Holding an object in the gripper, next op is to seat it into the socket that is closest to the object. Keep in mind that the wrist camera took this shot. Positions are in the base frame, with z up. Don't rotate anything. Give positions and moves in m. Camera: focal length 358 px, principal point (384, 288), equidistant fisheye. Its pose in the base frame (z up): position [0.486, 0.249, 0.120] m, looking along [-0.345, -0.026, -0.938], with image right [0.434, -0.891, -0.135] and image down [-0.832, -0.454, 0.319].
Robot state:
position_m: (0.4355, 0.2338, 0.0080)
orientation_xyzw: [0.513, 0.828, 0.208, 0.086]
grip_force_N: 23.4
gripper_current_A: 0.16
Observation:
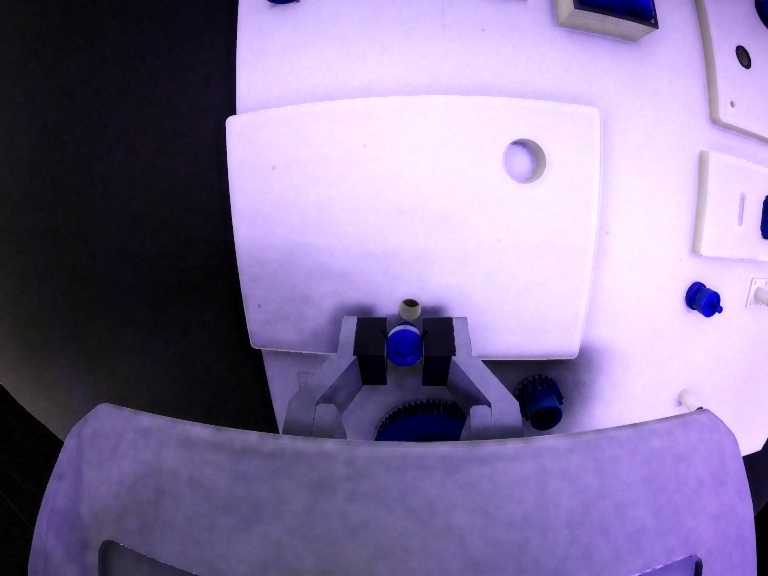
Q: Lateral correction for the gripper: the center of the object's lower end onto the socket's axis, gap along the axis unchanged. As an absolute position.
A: (0.4437, 0.2370, 0.0080)

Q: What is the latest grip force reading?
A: 23.4 N

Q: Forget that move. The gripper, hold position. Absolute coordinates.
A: (0.4355, 0.2338, 0.0080)
